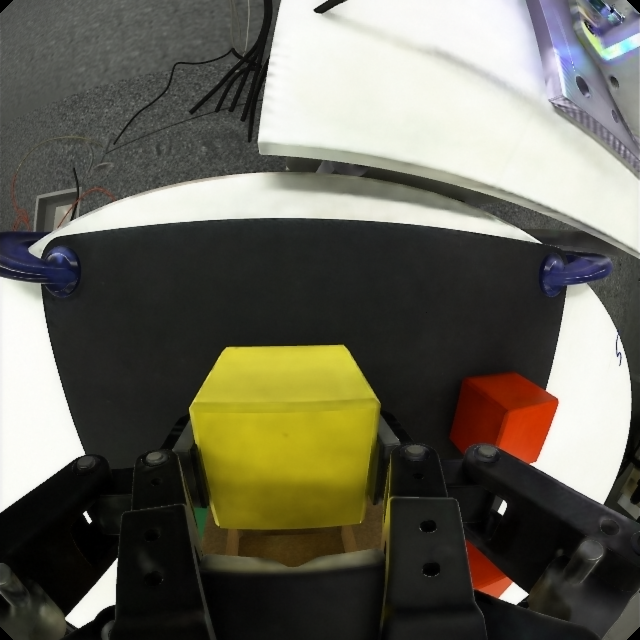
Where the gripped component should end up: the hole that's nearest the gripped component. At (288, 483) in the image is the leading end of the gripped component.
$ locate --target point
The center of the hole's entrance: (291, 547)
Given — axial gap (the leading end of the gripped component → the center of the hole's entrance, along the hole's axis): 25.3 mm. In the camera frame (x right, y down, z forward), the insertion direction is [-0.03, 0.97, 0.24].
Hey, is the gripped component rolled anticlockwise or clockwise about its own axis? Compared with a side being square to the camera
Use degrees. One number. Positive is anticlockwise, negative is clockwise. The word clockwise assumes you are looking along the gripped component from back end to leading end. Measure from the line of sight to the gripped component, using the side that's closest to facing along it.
-1

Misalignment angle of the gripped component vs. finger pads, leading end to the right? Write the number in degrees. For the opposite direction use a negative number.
0

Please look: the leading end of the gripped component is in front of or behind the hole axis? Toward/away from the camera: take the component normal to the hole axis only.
behind

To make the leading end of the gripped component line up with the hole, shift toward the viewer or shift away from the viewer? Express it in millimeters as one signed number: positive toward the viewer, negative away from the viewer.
14.3

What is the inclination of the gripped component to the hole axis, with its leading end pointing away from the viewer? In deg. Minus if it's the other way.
-1

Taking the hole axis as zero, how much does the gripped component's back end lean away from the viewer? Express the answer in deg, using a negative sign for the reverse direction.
1

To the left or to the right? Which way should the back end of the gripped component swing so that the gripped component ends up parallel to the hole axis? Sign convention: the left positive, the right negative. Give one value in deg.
-1

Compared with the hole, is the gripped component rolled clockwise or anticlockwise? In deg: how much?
1° clockwise

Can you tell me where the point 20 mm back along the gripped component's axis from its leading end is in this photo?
(286, 443)

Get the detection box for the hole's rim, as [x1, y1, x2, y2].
[220, 499, 370, 601]

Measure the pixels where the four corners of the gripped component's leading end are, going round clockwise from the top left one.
(234, 447), (340, 444), (363, 525), (217, 530)

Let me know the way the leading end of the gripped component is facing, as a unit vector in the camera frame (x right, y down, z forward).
[-0.01, 0.97, 0.22]

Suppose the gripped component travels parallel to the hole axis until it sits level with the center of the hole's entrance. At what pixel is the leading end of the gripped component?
(290, 522)
